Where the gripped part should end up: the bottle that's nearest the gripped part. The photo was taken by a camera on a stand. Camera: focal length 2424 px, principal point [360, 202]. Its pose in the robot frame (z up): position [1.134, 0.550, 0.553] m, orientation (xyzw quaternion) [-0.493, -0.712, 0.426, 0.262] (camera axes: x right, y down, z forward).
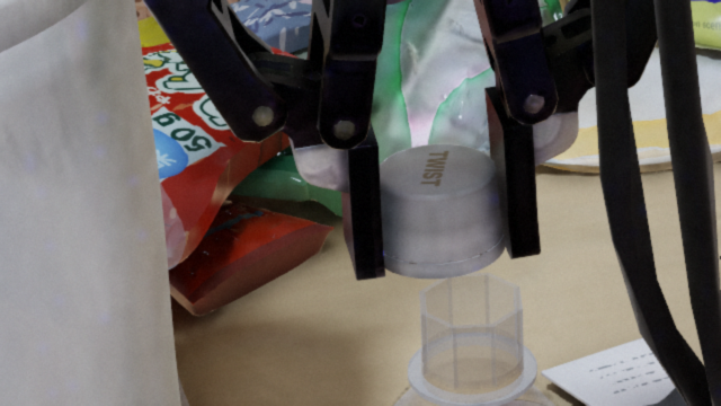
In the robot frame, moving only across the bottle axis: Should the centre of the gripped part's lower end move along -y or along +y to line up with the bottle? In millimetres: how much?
7 mm +y

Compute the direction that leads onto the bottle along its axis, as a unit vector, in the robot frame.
[0.00, 0.00, -1.00]

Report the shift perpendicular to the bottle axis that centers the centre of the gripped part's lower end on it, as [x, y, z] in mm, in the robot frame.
[-0.3, 7.5, 0.0]

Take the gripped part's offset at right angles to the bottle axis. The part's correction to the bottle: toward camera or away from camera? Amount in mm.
Toward camera, 2 mm.

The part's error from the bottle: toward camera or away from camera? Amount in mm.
Away from camera, 2 mm.

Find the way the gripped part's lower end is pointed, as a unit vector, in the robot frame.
[0.04, 0.06, -1.00]

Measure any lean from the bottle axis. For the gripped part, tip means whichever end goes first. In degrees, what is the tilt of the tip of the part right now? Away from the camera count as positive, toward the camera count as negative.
-3.4°

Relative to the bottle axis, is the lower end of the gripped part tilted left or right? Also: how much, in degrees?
2.2° right

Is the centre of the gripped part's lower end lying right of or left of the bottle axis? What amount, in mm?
7 mm left

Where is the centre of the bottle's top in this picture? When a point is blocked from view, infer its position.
[470, 299]

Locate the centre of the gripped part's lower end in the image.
[440, 247]

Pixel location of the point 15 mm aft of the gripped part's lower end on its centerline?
[435, 192]

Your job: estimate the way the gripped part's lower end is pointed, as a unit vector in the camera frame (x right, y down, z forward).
[0.08, 0.89, 0.45]

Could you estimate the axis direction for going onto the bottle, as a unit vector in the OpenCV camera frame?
[0.05, 0.86, 0.50]

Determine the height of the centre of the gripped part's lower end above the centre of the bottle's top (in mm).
14

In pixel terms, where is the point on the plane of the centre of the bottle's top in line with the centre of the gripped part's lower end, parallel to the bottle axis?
[441, 295]

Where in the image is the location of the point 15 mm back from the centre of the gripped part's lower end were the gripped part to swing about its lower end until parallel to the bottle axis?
[438, 194]
